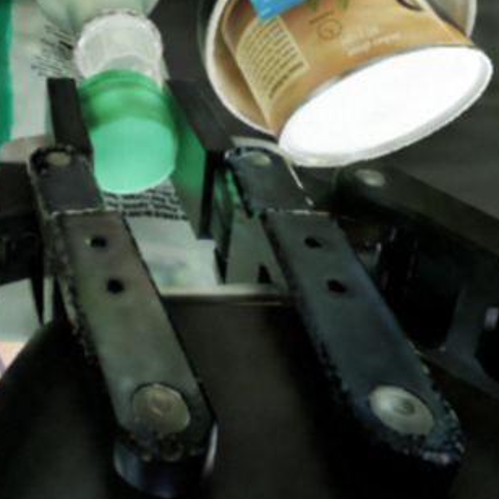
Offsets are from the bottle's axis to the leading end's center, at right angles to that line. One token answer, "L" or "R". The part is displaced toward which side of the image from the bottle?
L

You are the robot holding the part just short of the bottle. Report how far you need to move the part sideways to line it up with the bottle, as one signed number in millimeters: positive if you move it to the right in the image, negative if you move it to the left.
+4.2 mm

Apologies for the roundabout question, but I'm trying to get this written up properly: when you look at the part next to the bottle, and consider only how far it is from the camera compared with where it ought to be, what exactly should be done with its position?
Move it farther from the camera
